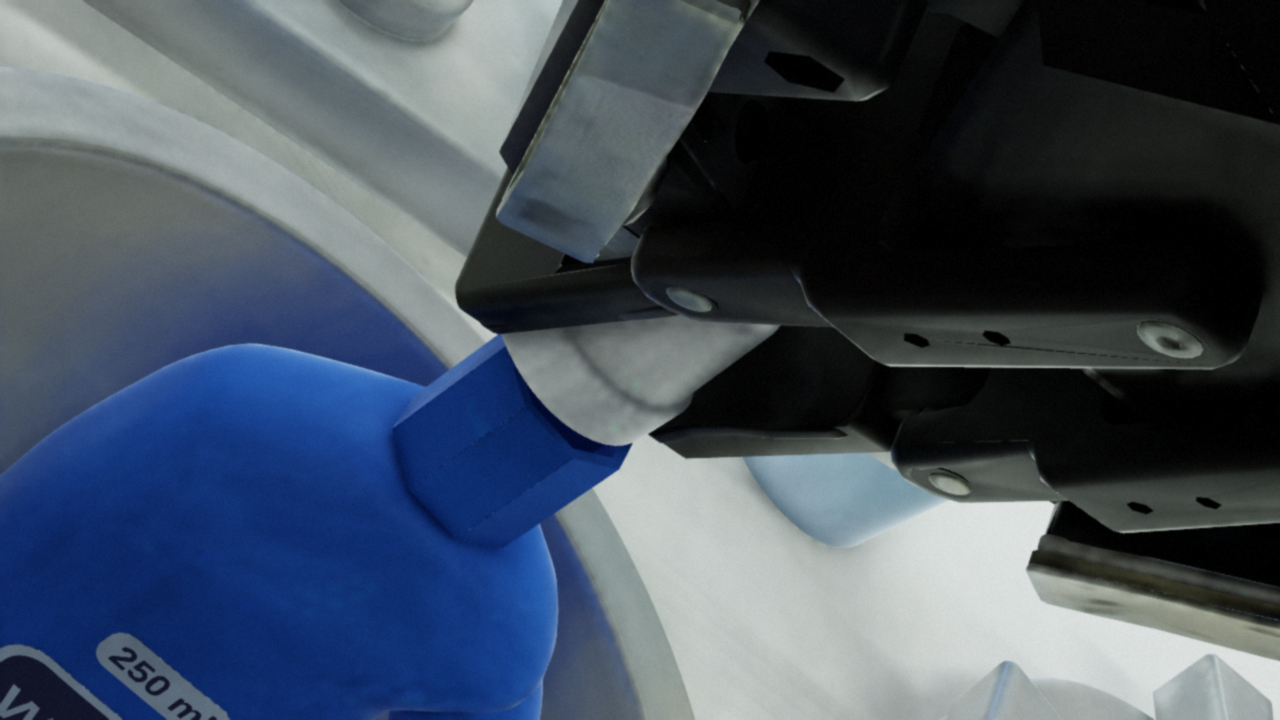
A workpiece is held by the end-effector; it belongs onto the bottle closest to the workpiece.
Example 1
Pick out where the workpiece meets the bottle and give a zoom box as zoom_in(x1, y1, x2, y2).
zoom_in(340, 210, 760, 630)
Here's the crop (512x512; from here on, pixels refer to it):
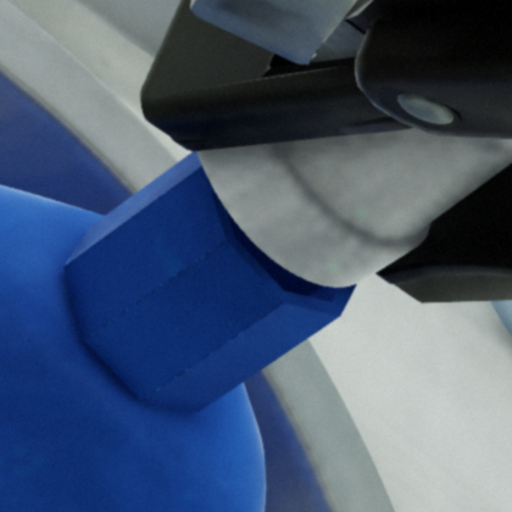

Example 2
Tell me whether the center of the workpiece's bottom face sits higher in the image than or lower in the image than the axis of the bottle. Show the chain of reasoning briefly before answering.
Leading end at (286, 164), bottle at (284, 220)
Gap along the axis ≈ 2.7 mm
Pushed straight on, it lands at (265, 179)
Its miss has a component of 44.6 px toward the top of the picture
Scale that way ≈ 10.94 px/mm
Offset = 44.6 / 10.94 = 4.1 mm
=> Higher

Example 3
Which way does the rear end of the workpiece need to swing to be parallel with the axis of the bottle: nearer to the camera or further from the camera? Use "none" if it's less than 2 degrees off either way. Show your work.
If it were straight, the workpiece would be seen about 59° from end-on
It's seen about 58° from end-on
Its rear end leans 59 - 58 = 1° nearer to the camera, so its leading end points further from the camera
=> none

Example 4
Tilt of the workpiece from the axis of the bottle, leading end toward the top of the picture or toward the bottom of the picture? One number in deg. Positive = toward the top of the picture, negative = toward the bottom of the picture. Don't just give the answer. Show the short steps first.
Leading end at (286, 164)
10 mm back along its center line: (364, 112)
If it were straight, that would be at (364, 109)
The difference has a component of 3.2 px toward the bottom of the picture
At about 11.16 px/mm, that's 3.2 / 11.16 = 0.3 mm
Its rear end leans asin(0.3 / 10) = 2° that way, so its leading end points toward the top of the picture
=> +2

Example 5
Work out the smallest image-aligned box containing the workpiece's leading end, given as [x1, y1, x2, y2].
[185, 43, 382, 289]

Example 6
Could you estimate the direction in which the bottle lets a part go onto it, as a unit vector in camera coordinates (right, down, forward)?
[-0.71, 0.50, 0.50]

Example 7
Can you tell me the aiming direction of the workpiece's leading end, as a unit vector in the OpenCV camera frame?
[-0.72, 0.47, 0.52]

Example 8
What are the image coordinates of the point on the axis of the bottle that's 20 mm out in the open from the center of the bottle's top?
(443, 109)
